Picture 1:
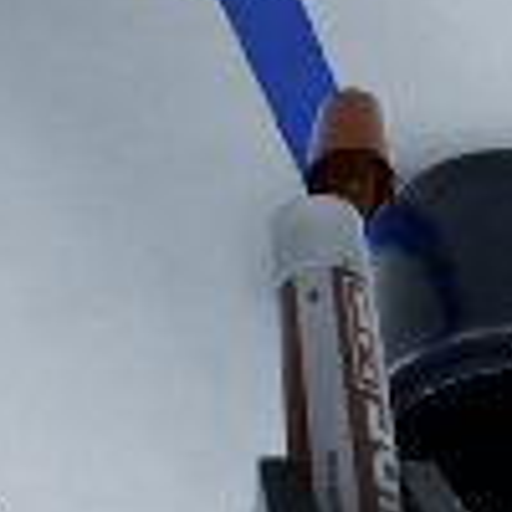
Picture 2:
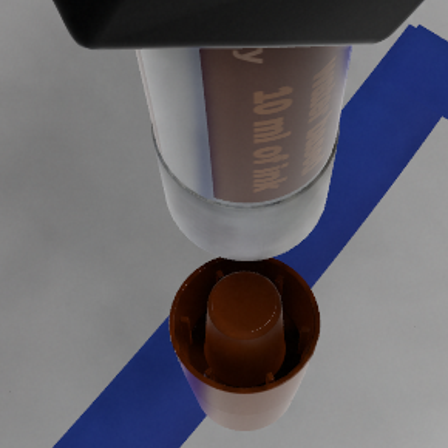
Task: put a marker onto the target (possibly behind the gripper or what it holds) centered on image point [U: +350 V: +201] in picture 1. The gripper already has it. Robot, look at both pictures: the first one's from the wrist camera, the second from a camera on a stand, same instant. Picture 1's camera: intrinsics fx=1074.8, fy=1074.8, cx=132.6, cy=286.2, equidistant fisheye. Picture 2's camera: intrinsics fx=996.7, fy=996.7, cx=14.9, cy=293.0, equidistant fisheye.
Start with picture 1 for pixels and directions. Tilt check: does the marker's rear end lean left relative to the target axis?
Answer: No
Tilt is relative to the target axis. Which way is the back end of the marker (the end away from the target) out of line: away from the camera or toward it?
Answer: Away from the camera
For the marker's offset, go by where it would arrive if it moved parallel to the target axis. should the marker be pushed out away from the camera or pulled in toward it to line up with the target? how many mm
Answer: pushed out away from the camera, 4.7 mm
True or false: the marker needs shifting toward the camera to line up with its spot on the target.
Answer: False
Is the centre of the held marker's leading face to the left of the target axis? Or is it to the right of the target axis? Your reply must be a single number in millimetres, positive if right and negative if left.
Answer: -6.7
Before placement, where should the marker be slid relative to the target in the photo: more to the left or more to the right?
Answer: It should be slid more to the right.
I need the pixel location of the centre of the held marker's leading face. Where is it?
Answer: [314, 227]
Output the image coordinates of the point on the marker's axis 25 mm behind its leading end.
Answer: [327, 334]
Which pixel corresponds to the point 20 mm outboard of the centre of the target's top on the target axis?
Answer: [348, 272]
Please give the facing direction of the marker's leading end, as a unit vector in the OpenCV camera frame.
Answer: [0.02, -0.77, 0.64]
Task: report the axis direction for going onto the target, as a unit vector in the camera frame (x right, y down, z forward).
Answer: [0.16, -0.71, 0.68]
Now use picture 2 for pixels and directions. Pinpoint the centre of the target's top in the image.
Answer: [244, 302]
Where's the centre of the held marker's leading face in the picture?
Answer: [246, 184]
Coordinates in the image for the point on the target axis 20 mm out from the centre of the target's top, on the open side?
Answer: [243, 220]
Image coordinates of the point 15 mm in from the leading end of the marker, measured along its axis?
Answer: [245, 125]
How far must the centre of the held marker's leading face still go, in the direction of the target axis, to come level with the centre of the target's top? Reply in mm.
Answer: 13.2 mm
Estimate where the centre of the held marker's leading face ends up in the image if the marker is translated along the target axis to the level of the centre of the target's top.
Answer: [246, 239]
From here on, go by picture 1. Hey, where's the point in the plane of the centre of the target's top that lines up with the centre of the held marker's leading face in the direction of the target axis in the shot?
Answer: [317, 182]
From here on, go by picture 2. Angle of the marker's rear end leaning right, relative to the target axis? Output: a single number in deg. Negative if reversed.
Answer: 0
